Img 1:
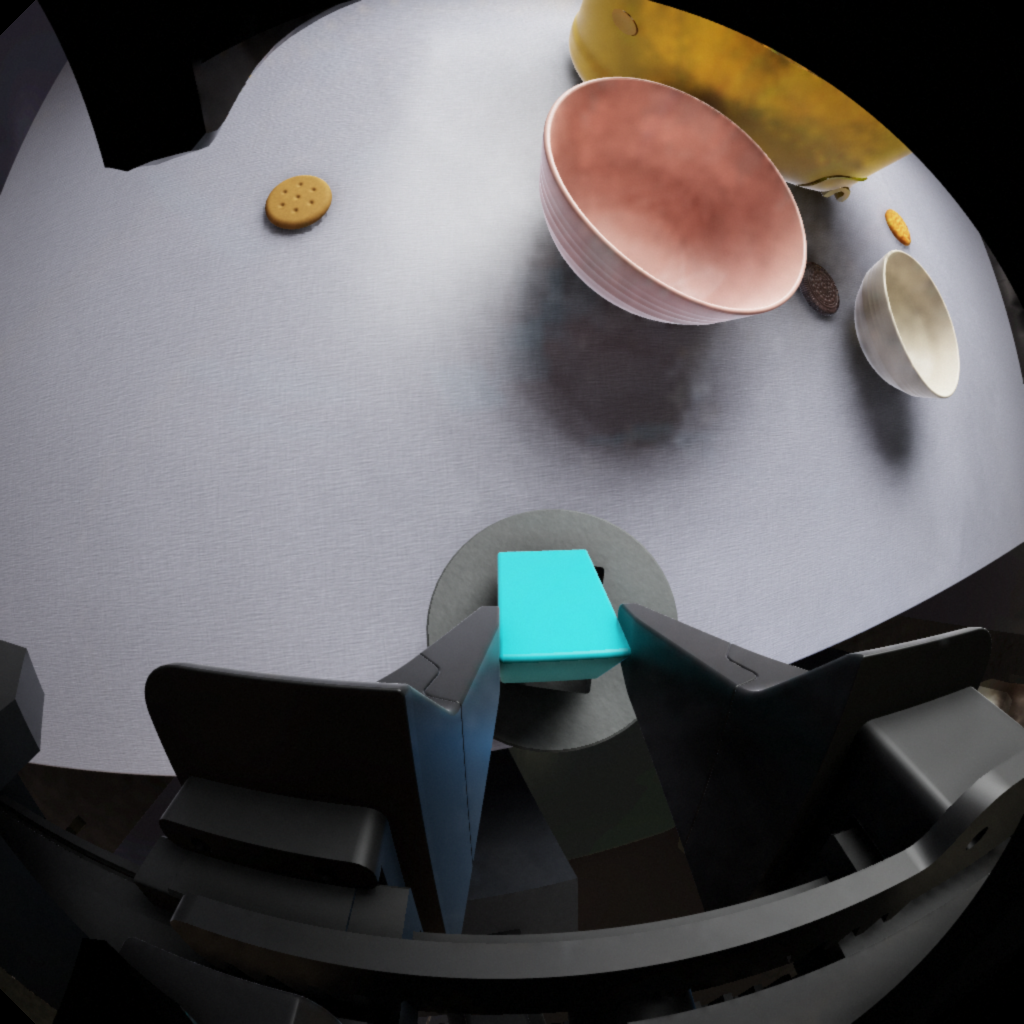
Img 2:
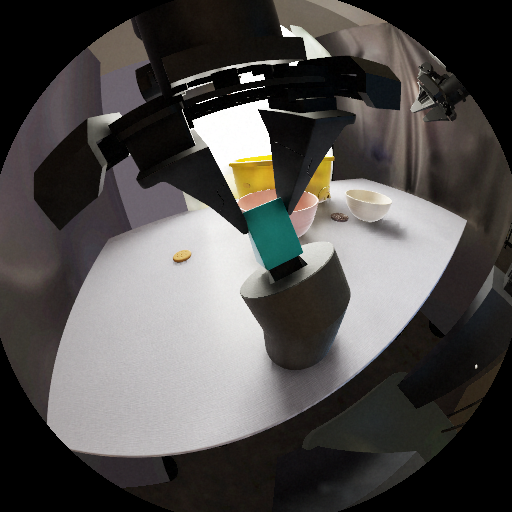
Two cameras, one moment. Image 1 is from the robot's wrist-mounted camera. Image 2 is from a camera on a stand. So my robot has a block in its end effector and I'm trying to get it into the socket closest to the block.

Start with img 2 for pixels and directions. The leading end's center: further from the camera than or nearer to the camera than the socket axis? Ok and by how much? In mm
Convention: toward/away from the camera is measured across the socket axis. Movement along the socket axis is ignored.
Further, 0.3 mm
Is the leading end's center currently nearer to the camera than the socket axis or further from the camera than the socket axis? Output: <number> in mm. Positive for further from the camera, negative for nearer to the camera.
0.3
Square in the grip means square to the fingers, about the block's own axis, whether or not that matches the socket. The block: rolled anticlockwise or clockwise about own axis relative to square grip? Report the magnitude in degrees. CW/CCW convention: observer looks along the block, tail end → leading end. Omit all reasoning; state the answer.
Anticlockwise, 1°
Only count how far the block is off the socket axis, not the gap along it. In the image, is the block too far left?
Yes
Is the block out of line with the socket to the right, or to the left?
left
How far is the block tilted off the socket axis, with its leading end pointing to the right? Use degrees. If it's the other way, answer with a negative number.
-5
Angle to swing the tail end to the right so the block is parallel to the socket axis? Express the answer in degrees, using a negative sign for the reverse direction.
-5
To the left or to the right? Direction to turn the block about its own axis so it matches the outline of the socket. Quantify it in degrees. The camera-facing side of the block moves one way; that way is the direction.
Left, 12°
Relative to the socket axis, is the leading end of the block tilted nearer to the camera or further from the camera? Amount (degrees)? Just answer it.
Nearer, 1°
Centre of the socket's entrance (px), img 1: (552, 623)
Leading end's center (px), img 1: (546, 614)
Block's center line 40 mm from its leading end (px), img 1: (559, 567)
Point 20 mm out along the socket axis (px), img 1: (552, 606)
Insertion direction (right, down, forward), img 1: [0.07, 0.45, 0.89]
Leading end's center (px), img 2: (277, 258)
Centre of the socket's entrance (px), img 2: (284, 266)
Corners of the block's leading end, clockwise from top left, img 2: (256, 262), (285, 248), (304, 253), (267, 271)
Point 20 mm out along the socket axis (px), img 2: (273, 244)
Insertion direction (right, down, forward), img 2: [0.48, 0.86, 0.18]
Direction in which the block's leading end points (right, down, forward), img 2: [0.40, 0.90, 0.17]
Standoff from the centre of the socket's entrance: 8.4 mm
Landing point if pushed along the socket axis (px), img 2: (282, 267)
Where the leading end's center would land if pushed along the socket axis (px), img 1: (546, 621)
